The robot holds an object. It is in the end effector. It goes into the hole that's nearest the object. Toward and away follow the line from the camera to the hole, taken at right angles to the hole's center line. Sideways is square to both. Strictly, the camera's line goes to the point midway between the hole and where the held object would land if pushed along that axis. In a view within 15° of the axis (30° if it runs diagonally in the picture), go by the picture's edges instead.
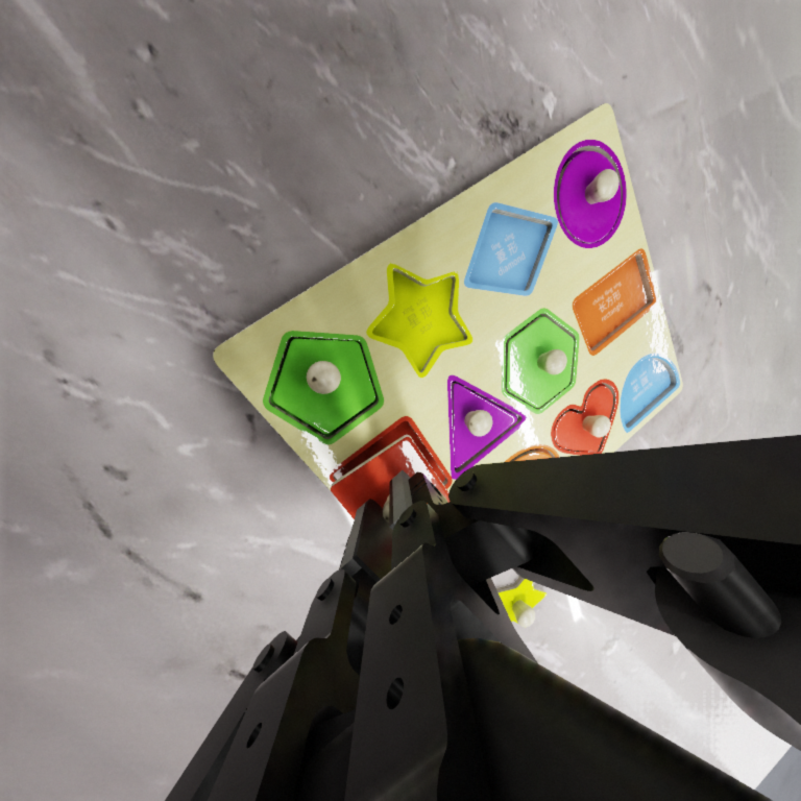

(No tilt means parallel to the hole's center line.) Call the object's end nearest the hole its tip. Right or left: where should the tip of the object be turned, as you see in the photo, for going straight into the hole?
left
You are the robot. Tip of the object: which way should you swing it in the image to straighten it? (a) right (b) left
b
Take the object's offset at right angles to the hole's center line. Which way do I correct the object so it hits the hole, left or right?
right
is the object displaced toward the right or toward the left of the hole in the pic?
toward the left
